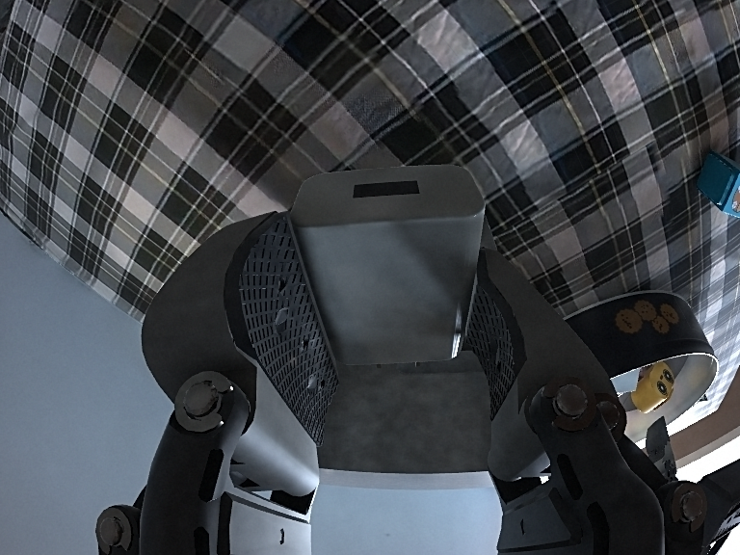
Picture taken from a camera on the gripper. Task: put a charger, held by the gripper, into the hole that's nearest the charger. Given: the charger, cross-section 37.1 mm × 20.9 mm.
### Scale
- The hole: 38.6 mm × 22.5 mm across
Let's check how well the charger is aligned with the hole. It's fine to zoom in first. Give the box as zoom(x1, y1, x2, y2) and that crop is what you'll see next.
zoom(120, 60, 570, 510)
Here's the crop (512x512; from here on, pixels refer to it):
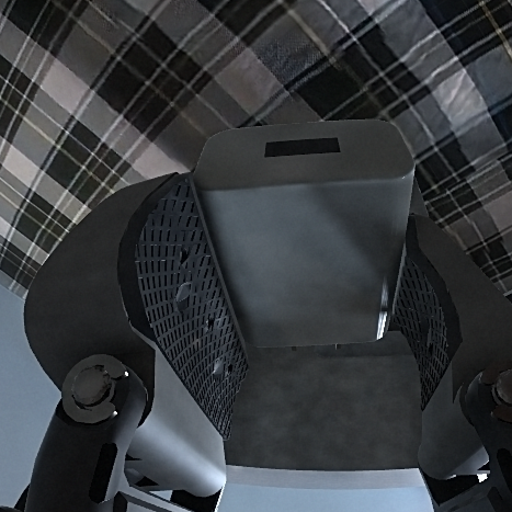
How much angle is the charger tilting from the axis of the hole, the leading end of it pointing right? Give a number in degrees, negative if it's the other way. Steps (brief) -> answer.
Leading end at (316, 343)
50 mm back along its center line: (307, 208)
If it were straight, that would be at (302, 203)
The difference has a component of 4.8 px right
At about 5.05 px/mm, that's 4.8 / 5.05 = 1.0 mm
Its back end leans asin(1.0 / 50) = 1° that way, so its leading end points left
Answer: -1
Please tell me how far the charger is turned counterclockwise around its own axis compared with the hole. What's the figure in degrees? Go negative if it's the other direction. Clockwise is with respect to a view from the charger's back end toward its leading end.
4
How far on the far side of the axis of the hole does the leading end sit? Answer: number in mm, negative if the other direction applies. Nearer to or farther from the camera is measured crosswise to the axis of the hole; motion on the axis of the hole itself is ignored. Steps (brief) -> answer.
Leading end at (316, 343), hole at (369, 327)
Gap along the axis ≈ 8.2 mm
Pushed straight in, it lands at (317, 357)
Its miss has a component of 30.9 px to the near side
Scale that way ≈ 2.61 px/mm
Offset = 30.9 / 2.61 = 11.8 mm
Answer: -11.8
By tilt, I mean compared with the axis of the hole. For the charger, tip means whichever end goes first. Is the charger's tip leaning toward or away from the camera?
It's leaning away from the camera.
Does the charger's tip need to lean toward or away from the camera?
It needs to lean toward the camera.
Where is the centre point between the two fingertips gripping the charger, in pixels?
(309, 232)
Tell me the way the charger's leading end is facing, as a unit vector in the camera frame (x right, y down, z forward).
[0.10, 0.71, 0.69]
